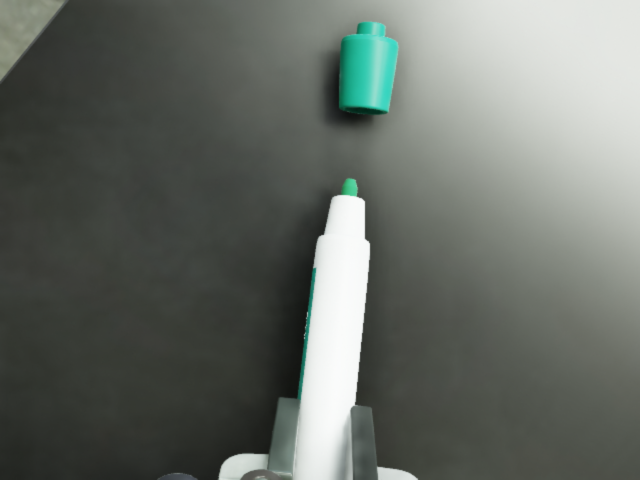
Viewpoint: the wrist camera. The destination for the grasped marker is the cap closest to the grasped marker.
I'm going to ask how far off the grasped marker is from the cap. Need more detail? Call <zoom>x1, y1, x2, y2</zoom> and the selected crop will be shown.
<zoom>210, 60, 480, 330</zoom>
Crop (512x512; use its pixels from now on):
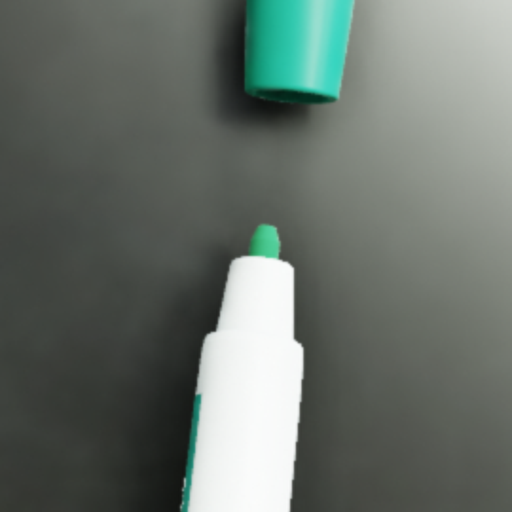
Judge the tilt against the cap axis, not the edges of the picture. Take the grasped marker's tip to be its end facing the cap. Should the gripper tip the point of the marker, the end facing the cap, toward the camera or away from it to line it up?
Toward the camera
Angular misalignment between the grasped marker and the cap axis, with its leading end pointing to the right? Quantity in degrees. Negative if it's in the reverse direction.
0
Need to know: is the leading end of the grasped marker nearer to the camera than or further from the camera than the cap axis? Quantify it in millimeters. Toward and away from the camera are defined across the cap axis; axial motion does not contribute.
Can't tell exactly from this view: probably between 5.0 mm nearer and 5.0 mm further. A closer look or another angle would help.
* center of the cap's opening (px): (291, 96)
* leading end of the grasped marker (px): (266, 226)
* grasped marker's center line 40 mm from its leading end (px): (241, 452)
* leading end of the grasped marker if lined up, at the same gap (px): (275, 228)
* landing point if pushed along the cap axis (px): (282, 92)
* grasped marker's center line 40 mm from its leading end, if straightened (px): (240, 452)
